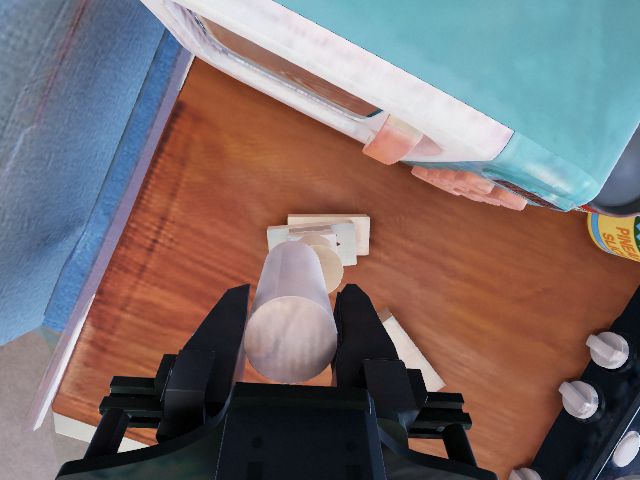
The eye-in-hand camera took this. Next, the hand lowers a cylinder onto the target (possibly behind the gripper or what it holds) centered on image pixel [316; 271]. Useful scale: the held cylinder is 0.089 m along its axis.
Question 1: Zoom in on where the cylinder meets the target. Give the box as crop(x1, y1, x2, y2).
crop(210, 210, 410, 410)
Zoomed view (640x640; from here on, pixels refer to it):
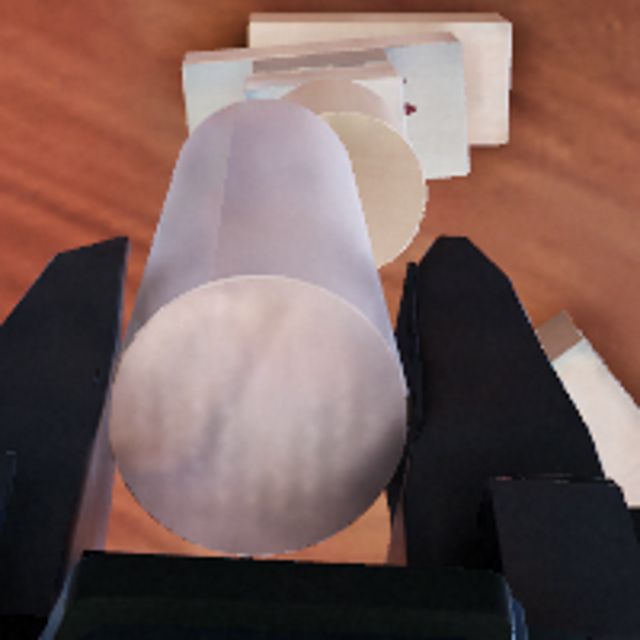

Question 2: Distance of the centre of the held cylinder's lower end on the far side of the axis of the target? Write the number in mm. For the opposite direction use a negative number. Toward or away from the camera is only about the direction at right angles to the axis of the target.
-5

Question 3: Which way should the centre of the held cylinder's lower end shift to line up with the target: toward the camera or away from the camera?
away

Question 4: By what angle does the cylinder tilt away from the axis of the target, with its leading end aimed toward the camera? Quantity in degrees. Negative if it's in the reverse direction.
-1

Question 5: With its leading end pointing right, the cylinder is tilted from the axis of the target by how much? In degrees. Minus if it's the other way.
1

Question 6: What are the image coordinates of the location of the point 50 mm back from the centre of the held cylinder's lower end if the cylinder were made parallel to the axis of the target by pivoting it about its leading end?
(268, 291)

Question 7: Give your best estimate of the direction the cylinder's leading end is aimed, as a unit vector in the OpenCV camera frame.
[-0.06, -0.19, 0.98]

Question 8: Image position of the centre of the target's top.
(341, 196)

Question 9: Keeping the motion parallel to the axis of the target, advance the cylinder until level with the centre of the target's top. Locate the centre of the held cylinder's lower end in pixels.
(263, 179)

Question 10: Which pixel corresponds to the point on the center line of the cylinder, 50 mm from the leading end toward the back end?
(261, 286)

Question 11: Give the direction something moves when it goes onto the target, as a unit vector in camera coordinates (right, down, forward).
[-0.08, -0.20, 0.98]

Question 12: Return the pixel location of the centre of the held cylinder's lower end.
(263, 184)
